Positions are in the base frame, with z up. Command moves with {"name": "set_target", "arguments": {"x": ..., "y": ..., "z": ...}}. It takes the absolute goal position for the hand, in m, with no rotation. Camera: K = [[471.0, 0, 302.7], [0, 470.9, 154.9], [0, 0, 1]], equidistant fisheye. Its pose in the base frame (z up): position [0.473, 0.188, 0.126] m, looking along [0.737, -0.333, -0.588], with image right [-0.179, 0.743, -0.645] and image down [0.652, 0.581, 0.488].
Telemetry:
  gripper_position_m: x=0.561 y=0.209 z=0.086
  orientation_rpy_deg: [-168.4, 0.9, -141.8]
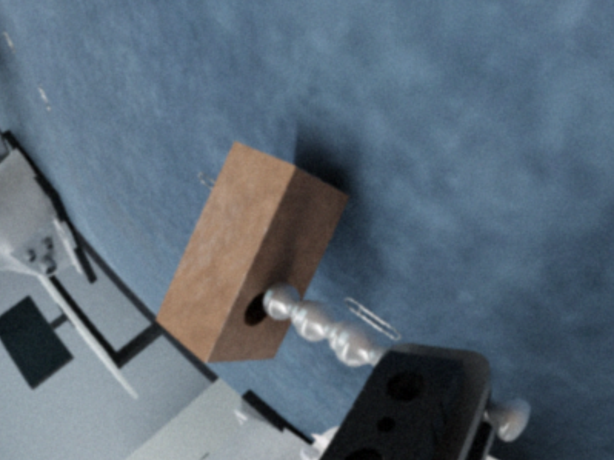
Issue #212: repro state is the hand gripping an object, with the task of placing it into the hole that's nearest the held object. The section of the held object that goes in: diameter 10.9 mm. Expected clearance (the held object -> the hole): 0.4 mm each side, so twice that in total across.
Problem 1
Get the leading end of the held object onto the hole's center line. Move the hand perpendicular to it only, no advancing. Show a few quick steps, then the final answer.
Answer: Now at x=0.561 y=0.209 z=0.086
Move by x=0.001 y=0.000 z=0.006
x: 0.561 + 0.001 = 0.562
y: 0.209 + 0.000 = 0.209
z: 0.086 + 0.006 = 0.092
=> {"name": "set_target", "arguments": {"x": 0.562, "y": 0.209, "z": 0.092}}
